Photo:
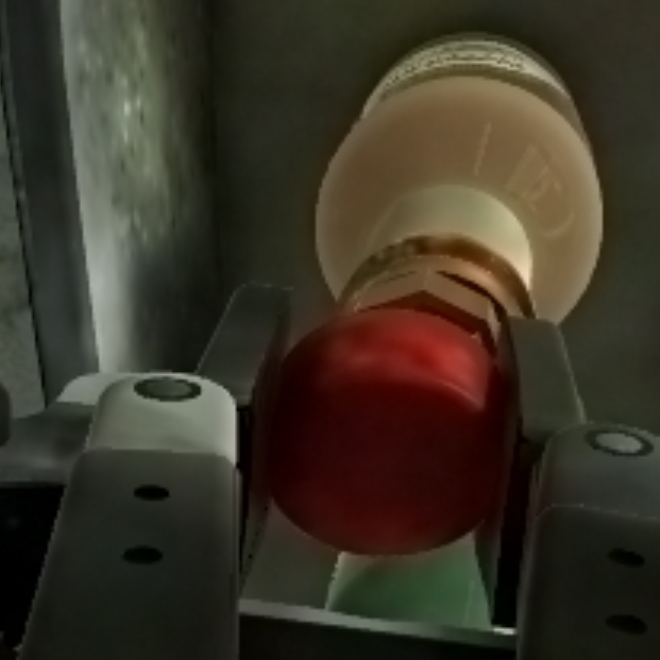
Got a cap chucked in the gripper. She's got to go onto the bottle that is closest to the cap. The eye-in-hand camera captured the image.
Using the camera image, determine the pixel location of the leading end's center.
(387, 402)
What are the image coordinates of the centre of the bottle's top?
(416, 379)
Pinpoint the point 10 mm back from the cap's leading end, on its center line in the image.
(378, 455)
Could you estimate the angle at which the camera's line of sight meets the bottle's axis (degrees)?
19.4
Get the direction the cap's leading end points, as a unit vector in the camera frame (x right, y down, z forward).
[0.13, -0.51, 0.85]
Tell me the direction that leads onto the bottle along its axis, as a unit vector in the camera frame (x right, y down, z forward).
[0.14, -0.29, 0.95]
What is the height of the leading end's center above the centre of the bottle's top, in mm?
9.8
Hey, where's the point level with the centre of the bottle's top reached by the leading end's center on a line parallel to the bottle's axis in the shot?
(394, 373)
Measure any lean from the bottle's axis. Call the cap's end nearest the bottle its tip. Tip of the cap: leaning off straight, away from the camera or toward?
Toward
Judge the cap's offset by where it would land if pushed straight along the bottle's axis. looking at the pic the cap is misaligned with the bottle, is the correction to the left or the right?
to the right
